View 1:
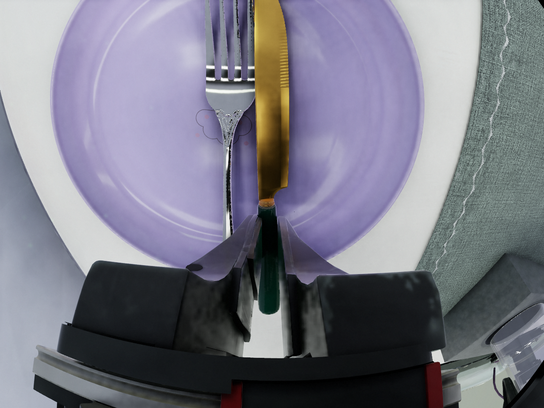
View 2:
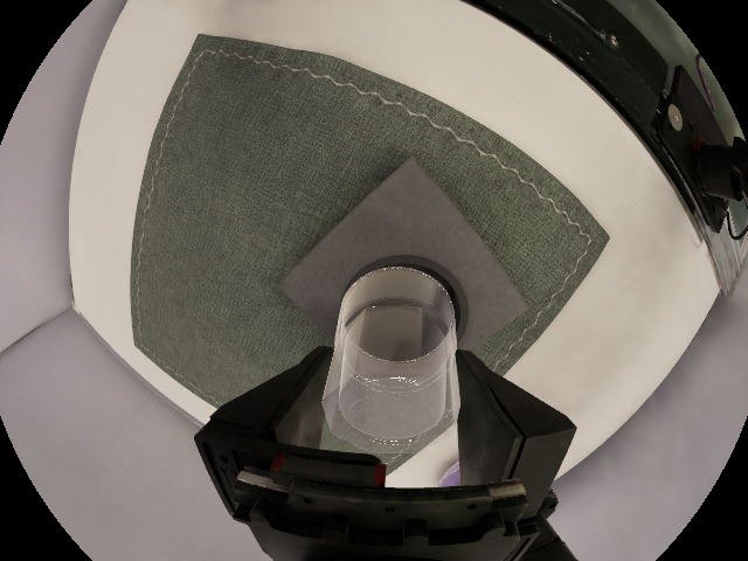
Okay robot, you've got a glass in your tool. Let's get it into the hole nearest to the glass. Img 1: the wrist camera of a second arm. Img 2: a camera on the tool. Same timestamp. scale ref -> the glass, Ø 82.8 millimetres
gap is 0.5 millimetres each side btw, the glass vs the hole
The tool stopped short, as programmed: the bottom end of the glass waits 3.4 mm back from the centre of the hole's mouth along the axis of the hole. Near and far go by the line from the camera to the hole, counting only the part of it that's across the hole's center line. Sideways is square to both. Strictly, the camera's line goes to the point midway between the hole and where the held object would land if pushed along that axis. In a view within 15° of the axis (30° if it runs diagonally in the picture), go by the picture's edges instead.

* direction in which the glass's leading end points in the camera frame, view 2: [0.10, -0.41, 0.91]
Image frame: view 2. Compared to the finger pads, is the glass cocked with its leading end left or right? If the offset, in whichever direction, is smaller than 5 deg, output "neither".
neither
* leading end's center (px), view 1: [518, 325]
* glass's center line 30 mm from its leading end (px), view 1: [527, 345]
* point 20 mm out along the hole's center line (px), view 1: [520, 339]
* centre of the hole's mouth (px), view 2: [403, 318]
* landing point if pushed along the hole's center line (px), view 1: [517, 323]
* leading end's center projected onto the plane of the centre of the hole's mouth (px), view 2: [397, 317]
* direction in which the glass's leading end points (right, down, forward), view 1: [0.07, -0.53, 0.84]
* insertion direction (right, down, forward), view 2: [0.11, -0.35, 0.93]
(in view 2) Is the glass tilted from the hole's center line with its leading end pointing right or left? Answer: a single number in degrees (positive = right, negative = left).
-1
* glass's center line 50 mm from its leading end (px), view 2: [394, 366]
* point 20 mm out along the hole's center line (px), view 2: [403, 332]
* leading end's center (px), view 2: [397, 319]
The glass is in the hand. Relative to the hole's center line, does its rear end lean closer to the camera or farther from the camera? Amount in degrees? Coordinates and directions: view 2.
farther, 4 deg
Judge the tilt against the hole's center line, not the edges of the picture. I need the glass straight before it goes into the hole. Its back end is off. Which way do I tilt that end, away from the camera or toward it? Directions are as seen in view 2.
Toward the camera.
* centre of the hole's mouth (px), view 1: [514, 325]
